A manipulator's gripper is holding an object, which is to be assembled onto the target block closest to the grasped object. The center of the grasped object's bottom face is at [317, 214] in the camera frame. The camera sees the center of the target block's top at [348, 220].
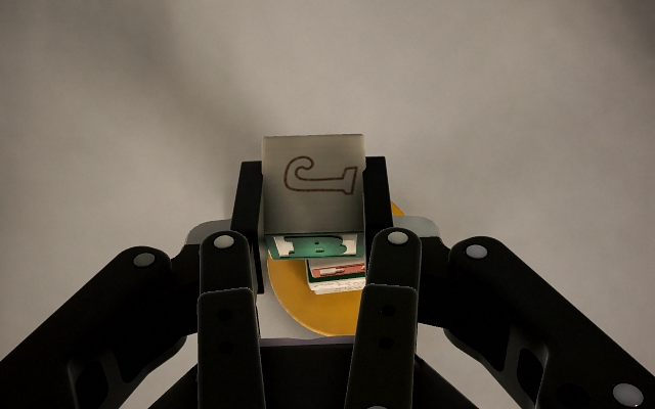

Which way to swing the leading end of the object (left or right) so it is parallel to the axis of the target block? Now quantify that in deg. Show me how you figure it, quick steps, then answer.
Leading end at [317, 214]
30 mm back along its center line: [313, 182]
If it were straight, that would be at [314, 195]
The difference has a component of 1.2 px left
At about 3.51 px/mm, that's 1.2 / 3.51 = 0.3 mm
Its top leans asin(0.3 / 30) = 1° that way, so its leading end points right
So: 1° left
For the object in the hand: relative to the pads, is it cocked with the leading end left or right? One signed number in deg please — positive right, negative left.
0
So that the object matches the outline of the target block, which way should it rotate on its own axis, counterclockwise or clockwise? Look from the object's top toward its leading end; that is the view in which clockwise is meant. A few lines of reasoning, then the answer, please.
Across its leading end, its midline runs from [271, 216] to [363, 213]
Matched to the target block, that would run from [271, 220] to [363, 209]
So it's rolled about 6° clockwise
So: counterclockwise
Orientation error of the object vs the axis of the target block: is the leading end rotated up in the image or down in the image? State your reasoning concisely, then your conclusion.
Leading end at [317, 214]
30 mm back along its center line: [313, 182]
If it were straight, that would be at [314, 195]
The difference has a component of 13.9 px up in the image
At about 3.42 px/mm, that's 13.9 / 3.42 = 4.1 mm
Its top leans asin(4.1 / 30) = 8° that way, so its leading end points down in the image
So: down
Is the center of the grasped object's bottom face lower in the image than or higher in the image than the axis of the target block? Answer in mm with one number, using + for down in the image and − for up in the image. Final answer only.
-0.3
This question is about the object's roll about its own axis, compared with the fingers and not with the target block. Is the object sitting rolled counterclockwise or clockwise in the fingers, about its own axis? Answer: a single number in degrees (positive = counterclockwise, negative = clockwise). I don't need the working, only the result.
0
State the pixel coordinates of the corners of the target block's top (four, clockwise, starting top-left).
[298, 181], [386, 170], [399, 259], [309, 270]
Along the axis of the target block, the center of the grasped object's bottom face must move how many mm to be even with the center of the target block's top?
Hard to tell from nearly end-on: roughly 0 to 15 mm. A look from the side would help.
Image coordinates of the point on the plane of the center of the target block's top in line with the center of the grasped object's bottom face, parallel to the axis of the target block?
[317, 219]
